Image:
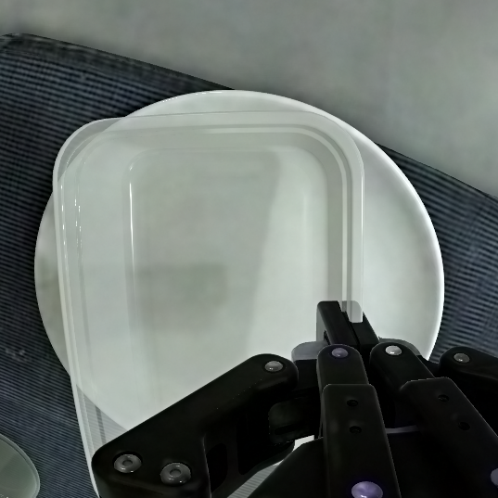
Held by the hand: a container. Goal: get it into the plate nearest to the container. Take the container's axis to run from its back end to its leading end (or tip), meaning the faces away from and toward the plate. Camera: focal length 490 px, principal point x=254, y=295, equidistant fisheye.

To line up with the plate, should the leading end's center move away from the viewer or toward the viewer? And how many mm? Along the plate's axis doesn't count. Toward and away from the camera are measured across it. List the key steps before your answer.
Leading end at x=228, y=314, plate at x=230, y=315
Gap along the axis ≈ 14.7 mm
Pushed straight in, it lands at x=233, y=299
Its miss has a component of 16.0 px toward the viewer
Scale that way ≈ 1.95 px/mm
Offset = 16.0 / 1.95 = 8.2 mm
So: 8.2 mm away
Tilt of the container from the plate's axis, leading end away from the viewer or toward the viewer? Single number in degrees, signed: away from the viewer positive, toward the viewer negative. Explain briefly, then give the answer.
If it were straight, the container would be seen about 29° from end-on
It's seen about 18° from end-on
Its back end leans 29 - 18 = 11° toward the viewer, so its leading end points away from the viewer
So: 11
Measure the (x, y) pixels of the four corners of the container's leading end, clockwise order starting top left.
x=130, y=157, x=324, y=151, x=318, y=452, x=152, y=446
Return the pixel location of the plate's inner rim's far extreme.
x=189, y=454
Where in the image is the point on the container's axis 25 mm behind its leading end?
x=220, y=332
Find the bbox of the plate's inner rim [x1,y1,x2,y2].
[44, 104, 434, 461]
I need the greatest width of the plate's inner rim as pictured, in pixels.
394
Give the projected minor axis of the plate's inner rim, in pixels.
352
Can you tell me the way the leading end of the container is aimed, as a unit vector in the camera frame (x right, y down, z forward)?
[0.08, -0.24, 0.97]
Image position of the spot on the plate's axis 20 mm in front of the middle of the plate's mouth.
x=224, y=337
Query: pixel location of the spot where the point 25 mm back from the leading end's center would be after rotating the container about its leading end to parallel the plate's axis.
x=219, y=345
